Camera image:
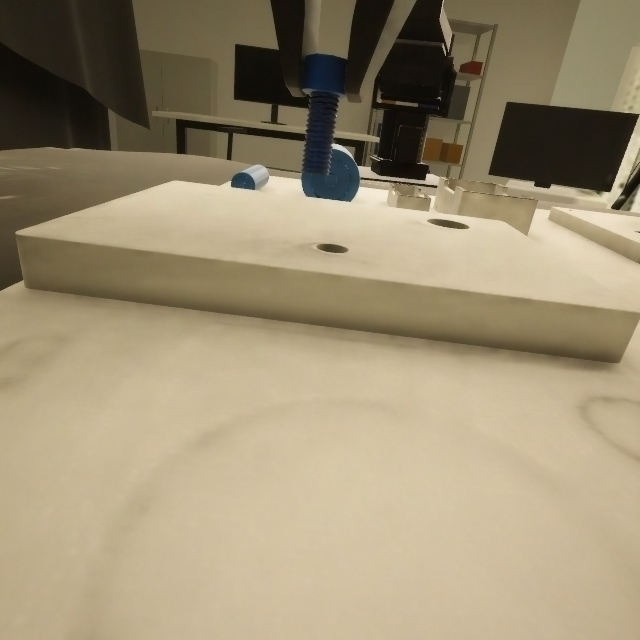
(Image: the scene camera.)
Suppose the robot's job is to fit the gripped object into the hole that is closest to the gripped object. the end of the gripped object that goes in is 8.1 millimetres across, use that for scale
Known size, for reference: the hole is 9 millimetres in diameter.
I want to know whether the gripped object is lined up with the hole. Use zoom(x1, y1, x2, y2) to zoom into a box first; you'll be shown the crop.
zoom(150, 40, 410, 300)
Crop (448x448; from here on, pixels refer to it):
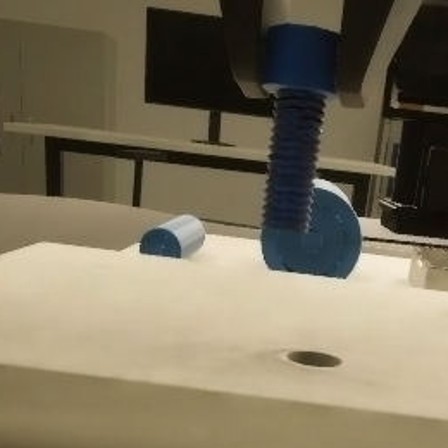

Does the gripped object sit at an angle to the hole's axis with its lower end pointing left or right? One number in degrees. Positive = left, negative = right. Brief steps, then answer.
Lower end at (284, 230)
20 mm back along its center line: (301, 94)
If it were straight, that would be at (298, 92)
The difference has a component of 3.1 px right
At about 6.57 px/mm, that's 3.1 / 6.57 = 0.5 mm
Its upper end leans asin(0.5 / 20) = 1° that way, so its lower end points left
Final answer: +1

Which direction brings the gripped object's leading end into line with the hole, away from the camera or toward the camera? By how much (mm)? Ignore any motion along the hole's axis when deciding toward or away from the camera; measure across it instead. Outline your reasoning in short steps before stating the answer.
Lower end at (284, 230), hole at (314, 358)
Gap along the axis ≈ 18.3 mm
Pushed straight in, it lands at (273, 341)
Its miss has a component of 12.4 px away from the camera
Scale that way ≈ 1.52 px/mm
Offset = 12.4 / 1.52 = 8.2 mm
Final answer: 8.2 mm toward

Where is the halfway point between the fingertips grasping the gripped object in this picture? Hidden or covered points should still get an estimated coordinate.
(307, 98)

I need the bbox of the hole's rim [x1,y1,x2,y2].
[286, 350, 341, 366]
